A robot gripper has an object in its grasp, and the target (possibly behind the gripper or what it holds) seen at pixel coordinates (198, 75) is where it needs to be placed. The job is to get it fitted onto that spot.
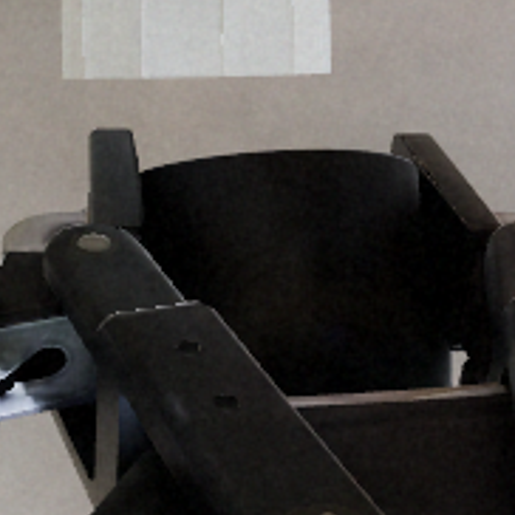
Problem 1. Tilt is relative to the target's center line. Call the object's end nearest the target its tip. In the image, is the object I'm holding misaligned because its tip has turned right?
No
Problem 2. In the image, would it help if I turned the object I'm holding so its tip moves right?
Yes
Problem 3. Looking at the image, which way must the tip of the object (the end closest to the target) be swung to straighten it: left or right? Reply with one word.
right
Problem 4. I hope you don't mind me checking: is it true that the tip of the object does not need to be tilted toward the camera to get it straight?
No
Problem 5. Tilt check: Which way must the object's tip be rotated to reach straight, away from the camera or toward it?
The tip must be rotated 16° toward the camera.
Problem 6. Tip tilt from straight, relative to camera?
16° away from the camera.
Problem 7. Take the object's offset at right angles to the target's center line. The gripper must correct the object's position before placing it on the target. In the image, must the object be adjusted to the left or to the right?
To the left
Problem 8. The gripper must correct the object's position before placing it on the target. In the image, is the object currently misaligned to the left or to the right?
To the right
